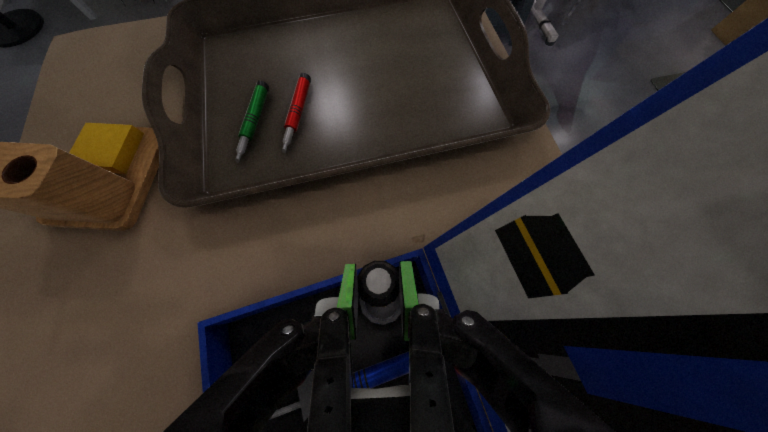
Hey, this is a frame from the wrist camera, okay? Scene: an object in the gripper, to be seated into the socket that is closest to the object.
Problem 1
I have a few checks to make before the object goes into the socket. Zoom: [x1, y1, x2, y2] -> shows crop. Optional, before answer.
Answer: [310, 210, 430, 330]
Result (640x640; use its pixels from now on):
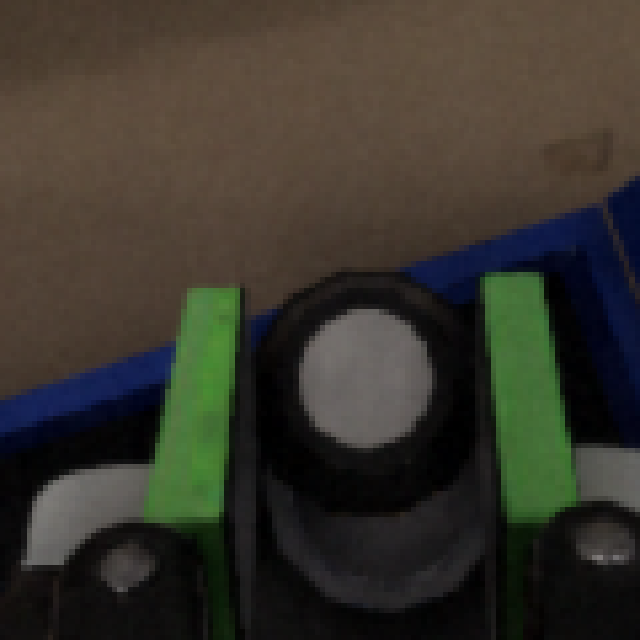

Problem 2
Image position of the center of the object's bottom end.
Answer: (370,402)

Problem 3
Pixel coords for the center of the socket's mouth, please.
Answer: (385,479)

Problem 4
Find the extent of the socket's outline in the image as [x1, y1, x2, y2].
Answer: [286, 377, 482, 586]

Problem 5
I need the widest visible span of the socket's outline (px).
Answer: 209

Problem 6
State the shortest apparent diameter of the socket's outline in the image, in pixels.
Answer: 196

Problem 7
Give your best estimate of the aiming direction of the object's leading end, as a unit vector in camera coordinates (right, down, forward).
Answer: [0.00, 0.38, 0.93]

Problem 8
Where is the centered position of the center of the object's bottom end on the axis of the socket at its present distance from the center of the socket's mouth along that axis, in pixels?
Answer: (380,482)

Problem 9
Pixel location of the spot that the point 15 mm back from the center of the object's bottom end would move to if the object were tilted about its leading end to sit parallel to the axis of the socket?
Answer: (367,396)

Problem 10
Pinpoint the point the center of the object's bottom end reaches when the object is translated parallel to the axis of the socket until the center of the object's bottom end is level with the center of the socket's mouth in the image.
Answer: (376,416)

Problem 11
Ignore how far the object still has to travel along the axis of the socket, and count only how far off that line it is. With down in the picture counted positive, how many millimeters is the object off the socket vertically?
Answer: -9.7 mm

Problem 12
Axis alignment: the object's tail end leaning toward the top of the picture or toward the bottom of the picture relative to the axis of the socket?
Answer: up

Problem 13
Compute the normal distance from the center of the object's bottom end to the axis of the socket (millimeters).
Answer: 9.8
